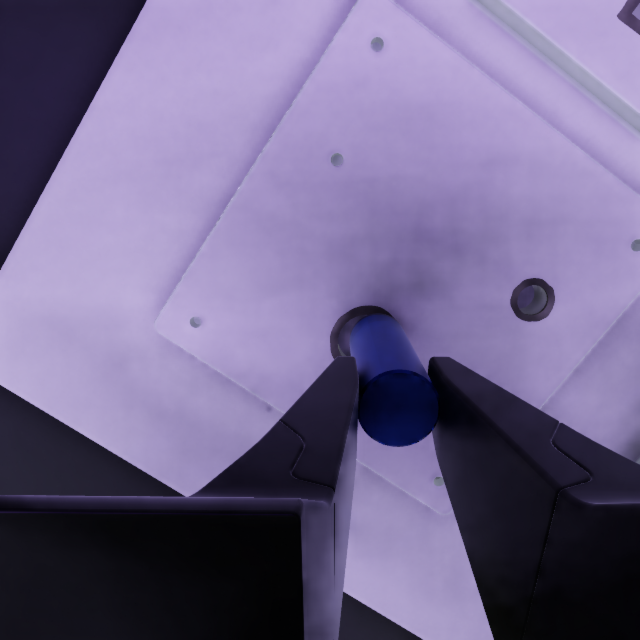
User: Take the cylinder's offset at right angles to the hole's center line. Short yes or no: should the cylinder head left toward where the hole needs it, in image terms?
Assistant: Yes
